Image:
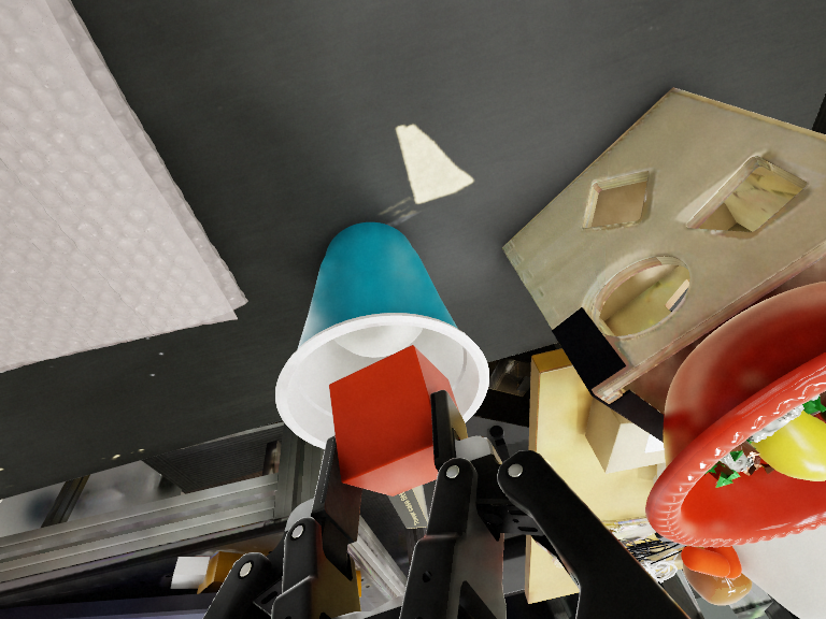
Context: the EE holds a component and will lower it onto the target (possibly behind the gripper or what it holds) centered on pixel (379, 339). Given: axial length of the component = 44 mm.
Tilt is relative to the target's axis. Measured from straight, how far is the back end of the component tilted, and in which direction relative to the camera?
12°, away from the camera
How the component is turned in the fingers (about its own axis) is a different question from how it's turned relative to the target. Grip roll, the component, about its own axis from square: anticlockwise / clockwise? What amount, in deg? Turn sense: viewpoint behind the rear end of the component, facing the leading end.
anticlockwise, 1°
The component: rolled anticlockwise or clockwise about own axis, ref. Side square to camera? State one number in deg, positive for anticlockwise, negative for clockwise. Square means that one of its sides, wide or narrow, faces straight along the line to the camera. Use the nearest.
21
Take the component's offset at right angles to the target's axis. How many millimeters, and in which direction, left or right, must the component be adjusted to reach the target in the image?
4 mm, left
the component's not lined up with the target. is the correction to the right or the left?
to the left
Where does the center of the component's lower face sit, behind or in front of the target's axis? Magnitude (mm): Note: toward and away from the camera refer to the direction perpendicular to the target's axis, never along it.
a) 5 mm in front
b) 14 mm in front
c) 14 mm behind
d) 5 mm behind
a
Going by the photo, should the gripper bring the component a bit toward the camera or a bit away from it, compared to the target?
A bit away from the camera, 5 mm.
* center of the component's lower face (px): (392, 381)
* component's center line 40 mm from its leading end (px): (411, 463)
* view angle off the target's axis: 43°
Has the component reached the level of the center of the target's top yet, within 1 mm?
no
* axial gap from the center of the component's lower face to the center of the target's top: 35 mm
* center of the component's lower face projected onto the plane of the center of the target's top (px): (385, 332)
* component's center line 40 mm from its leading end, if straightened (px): (402, 456)
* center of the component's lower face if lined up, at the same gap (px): (385, 388)
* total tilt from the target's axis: 13°
